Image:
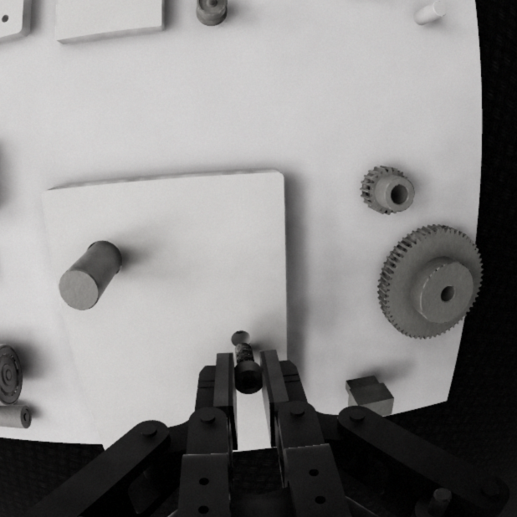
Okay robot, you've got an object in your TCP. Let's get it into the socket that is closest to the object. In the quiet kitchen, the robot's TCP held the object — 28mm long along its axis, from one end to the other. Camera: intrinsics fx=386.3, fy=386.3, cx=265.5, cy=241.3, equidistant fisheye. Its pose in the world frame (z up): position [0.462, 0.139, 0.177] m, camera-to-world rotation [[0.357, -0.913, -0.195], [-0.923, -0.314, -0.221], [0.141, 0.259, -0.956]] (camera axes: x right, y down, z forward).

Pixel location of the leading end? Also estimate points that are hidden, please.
(243, 349)

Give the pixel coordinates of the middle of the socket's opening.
(241, 339)

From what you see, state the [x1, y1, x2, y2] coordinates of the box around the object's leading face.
[234, 342, 251, 356]

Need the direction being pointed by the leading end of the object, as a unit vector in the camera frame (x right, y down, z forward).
[-0.14, -0.24, 0.96]

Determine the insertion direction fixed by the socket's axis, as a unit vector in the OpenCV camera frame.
[-0.14, -0.26, 0.96]

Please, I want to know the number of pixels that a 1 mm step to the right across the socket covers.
2.2

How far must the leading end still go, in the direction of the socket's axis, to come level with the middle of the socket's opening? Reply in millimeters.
0 mm

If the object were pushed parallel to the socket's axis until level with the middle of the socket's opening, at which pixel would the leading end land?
(243, 349)

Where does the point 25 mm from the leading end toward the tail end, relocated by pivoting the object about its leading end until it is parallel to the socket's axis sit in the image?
(248, 379)

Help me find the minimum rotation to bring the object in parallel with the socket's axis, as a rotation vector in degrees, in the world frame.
[1, -1, 0]

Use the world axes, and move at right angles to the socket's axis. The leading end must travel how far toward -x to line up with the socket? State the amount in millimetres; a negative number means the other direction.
-5

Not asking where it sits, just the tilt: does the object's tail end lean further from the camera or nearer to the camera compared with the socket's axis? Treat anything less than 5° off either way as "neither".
neither

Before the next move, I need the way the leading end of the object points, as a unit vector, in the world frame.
[-0.02, -0.01, -1.00]

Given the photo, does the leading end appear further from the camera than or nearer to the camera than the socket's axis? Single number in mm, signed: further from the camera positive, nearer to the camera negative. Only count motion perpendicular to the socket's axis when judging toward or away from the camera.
5

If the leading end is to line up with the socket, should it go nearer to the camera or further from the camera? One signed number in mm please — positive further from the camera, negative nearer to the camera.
-5
